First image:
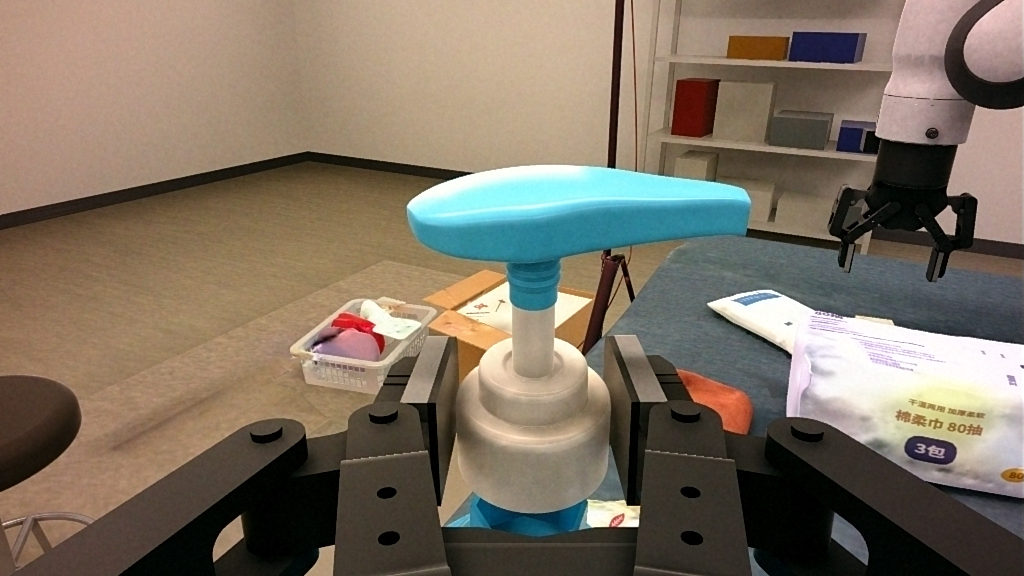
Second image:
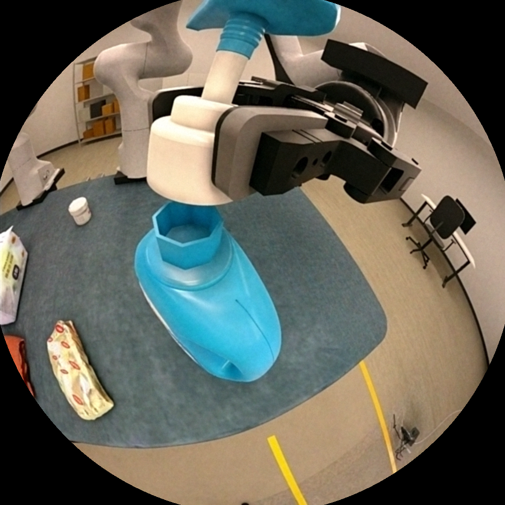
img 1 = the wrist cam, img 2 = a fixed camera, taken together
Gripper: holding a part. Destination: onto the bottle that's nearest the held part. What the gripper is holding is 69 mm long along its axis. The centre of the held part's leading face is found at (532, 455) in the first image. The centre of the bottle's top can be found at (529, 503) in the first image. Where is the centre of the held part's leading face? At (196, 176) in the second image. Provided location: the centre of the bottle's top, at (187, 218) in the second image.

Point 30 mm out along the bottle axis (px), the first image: (533, 401)
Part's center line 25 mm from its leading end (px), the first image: (533, 369)
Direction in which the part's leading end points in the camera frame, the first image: [0.01, 0.87, 0.48]
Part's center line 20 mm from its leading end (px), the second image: (209, 122)
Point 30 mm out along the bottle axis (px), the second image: (187, 147)
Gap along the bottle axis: 17.8 mm
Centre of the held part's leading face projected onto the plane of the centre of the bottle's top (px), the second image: (195, 213)
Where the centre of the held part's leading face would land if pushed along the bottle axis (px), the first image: (530, 515)
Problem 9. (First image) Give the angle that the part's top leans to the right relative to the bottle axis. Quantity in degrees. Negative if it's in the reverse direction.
-1
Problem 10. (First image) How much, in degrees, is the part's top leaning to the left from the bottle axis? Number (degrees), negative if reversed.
1
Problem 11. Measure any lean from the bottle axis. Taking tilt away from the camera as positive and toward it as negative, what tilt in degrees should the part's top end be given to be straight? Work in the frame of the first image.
+7°
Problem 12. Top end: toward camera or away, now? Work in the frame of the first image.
toward
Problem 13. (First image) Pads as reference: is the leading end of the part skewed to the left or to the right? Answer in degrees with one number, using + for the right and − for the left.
0
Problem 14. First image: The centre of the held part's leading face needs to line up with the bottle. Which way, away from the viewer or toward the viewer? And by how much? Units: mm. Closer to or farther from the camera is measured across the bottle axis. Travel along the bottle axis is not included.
Away, 4.3 mm
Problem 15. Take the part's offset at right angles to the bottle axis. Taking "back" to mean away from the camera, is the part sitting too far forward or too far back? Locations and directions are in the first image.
too far forward
